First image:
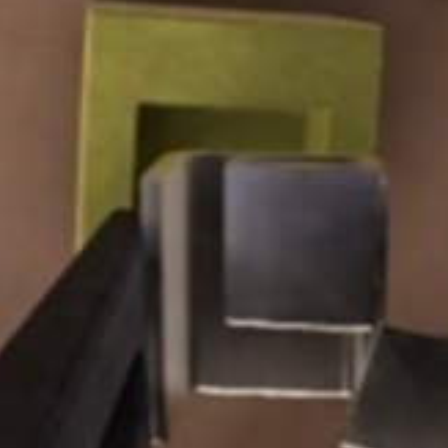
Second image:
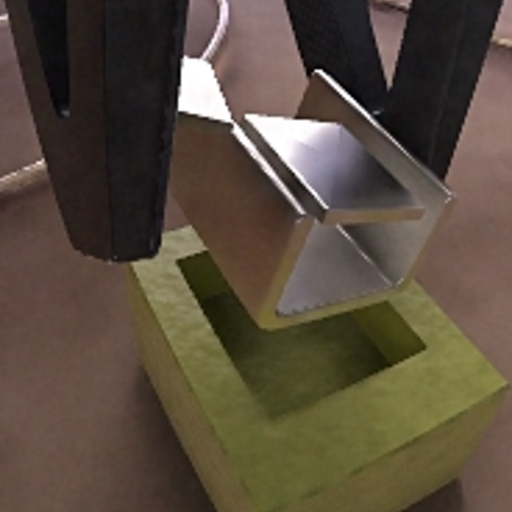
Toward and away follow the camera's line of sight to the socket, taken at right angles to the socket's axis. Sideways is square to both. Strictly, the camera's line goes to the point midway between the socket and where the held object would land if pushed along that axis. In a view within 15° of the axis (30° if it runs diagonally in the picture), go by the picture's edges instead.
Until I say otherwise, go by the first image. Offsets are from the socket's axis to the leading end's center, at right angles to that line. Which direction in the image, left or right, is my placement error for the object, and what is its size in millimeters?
Right, 1.0 mm
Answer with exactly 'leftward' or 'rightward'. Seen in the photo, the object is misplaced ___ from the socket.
rightward
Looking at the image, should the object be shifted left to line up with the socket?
Yes
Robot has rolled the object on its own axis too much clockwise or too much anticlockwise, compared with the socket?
anticlockwise
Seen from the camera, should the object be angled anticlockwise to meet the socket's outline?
No
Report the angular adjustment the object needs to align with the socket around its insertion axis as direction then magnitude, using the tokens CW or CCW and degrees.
CW 3
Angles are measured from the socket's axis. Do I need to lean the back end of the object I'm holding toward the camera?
No.
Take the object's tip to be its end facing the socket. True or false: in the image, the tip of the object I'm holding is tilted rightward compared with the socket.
True
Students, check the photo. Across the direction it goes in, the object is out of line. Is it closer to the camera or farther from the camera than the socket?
Farther
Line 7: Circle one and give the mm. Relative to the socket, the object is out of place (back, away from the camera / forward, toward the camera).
Back, away from the camera, 4.4 mm
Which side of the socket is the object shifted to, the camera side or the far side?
The far side, 4.4 mm.
